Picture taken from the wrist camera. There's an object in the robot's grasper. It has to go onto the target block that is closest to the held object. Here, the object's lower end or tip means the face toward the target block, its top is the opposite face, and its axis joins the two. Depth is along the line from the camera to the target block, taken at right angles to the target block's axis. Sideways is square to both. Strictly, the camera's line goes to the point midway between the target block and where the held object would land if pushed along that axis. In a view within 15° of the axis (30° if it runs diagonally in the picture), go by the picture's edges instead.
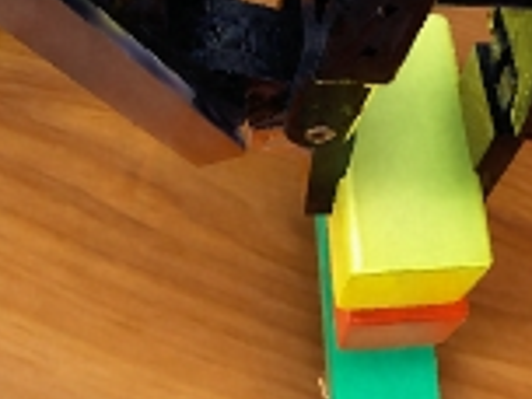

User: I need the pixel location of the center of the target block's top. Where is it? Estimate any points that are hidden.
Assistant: [397, 201]
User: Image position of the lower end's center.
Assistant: [384, 187]
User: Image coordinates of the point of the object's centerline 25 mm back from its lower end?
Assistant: [401, 138]
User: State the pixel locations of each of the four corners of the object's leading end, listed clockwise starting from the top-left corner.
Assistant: [314, 82], [424, 79], [458, 304], [334, 312]
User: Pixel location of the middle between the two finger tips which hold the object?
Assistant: [389, 174]
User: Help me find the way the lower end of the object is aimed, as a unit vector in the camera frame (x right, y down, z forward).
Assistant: [0.00, 0.38, 0.93]
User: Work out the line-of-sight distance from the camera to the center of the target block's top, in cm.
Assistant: 18.1 cm
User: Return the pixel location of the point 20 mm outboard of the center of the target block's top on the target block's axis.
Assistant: [412, 164]
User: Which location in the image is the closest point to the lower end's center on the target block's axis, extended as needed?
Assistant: [398, 198]
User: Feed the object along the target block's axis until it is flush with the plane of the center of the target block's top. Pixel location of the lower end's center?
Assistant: [383, 189]
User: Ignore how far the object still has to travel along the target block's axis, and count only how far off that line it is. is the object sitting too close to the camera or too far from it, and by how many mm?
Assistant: too far from the camera, 1.4 mm
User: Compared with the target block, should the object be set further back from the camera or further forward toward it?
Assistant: Further forward
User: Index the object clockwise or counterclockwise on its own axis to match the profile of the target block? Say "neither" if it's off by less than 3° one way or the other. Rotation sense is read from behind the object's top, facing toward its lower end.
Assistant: neither
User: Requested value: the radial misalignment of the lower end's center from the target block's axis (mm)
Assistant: 4.5 mm
